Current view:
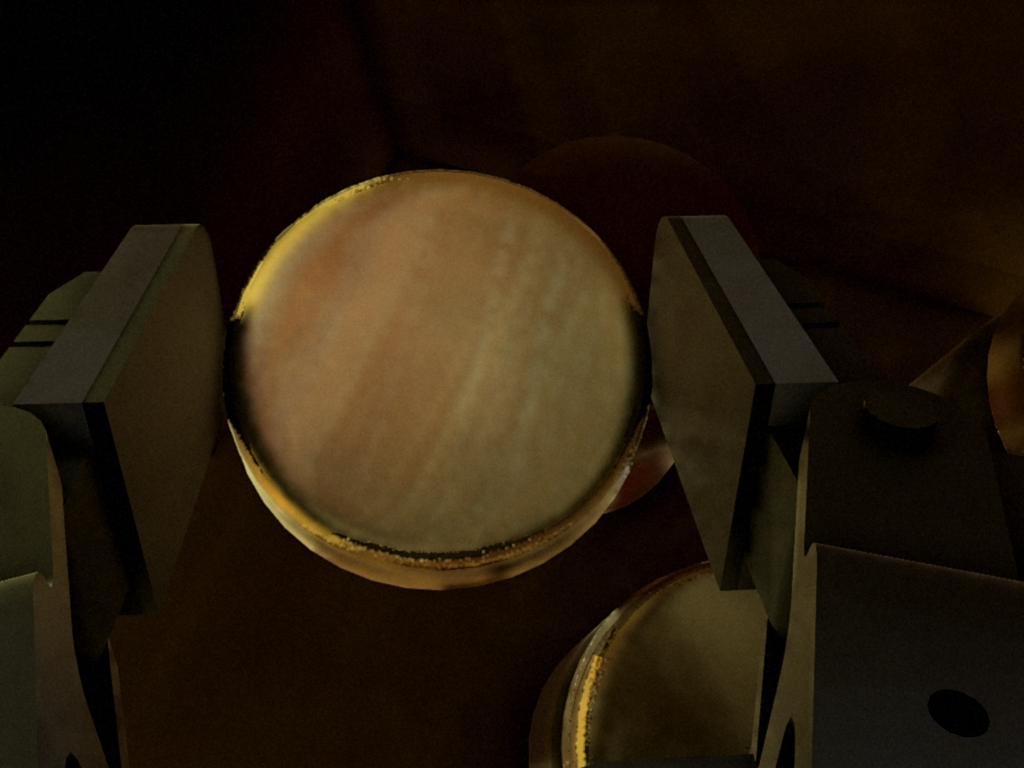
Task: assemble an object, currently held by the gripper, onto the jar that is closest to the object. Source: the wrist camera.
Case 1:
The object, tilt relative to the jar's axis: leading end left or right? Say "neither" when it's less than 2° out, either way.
neither

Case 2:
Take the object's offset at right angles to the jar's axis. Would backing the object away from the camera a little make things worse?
No

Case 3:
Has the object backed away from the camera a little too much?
No

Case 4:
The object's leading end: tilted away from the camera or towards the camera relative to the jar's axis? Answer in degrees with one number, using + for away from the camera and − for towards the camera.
1

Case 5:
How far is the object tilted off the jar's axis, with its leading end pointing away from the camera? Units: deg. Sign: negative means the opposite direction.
1

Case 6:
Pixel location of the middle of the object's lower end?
(441, 382)

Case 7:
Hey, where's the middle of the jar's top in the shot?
(623, 252)

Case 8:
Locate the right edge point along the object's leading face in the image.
(643, 424)

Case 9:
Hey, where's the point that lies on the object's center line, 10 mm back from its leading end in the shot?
(440, 352)

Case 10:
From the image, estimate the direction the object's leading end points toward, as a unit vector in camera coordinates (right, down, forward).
[-0.05, 0.34, 0.94]

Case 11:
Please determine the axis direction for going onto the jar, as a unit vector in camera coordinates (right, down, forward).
[-0.06, 0.36, 0.93]

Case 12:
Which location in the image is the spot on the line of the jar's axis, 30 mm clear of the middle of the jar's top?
(663, 135)

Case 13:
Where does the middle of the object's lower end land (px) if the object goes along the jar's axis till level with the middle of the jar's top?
(442, 429)

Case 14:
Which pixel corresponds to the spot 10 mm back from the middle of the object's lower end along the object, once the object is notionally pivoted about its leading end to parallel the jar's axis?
(440, 351)
